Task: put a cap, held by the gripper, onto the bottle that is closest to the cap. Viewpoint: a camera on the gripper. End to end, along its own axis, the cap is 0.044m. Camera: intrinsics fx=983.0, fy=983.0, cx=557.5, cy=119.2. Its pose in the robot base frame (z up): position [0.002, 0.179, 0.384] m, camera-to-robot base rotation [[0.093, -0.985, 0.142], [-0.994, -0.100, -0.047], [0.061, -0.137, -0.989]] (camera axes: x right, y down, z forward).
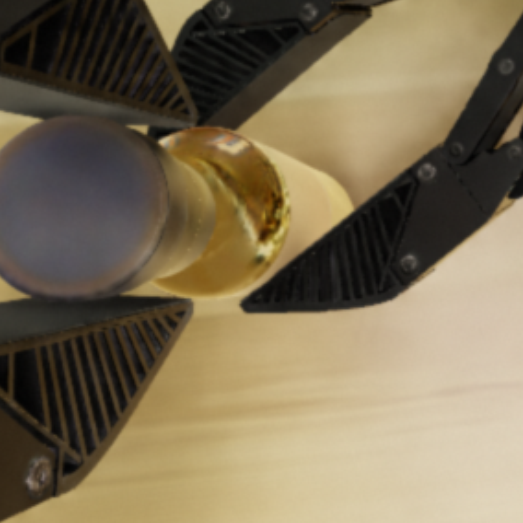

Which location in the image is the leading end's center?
[154, 217]
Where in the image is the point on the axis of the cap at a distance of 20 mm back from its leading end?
[122, 214]
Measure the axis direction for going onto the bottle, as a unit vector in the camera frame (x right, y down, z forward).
[-0.06, 0.14, 0.99]
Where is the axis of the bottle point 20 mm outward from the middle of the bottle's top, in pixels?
[134, 202]
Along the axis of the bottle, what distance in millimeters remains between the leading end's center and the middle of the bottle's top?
12 mm
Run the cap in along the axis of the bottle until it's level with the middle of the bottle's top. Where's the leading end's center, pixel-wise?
[173, 219]
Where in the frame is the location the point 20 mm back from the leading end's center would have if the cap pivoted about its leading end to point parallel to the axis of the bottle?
[119, 213]
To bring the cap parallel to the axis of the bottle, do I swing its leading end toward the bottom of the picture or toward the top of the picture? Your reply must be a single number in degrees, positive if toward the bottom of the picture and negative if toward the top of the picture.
0
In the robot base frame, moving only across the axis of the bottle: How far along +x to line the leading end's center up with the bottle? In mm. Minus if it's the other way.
+3
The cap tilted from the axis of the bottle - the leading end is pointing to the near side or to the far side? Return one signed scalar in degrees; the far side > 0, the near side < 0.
+1
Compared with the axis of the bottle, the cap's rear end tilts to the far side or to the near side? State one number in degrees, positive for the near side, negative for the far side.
+1
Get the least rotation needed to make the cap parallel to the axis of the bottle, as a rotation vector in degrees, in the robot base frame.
[-1, 0, 0]
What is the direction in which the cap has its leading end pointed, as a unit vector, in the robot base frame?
[0.01, 0.02, -1.00]
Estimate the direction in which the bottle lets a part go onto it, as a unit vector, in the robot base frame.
[0.00, 0.00, -1.00]
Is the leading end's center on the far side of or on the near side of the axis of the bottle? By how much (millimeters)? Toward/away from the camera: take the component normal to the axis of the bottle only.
near side, 2 mm
